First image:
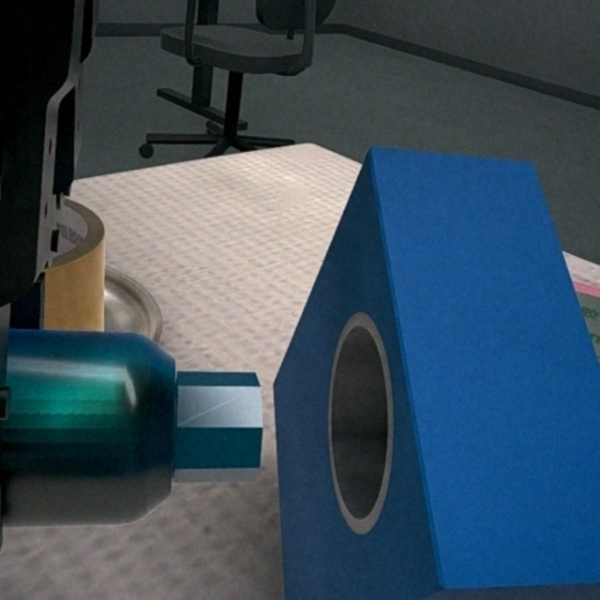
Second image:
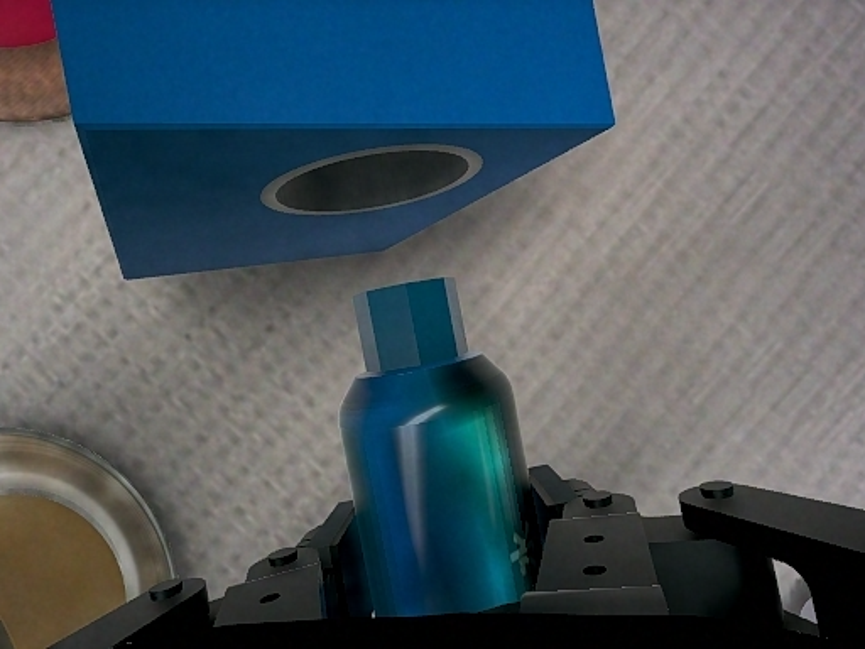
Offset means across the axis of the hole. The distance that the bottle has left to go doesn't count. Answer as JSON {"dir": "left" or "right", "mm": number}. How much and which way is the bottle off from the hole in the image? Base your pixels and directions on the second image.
{"dir": "right", "mm": 2}
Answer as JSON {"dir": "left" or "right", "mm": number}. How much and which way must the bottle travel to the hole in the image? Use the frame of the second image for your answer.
{"dir": "left", "mm": 2}
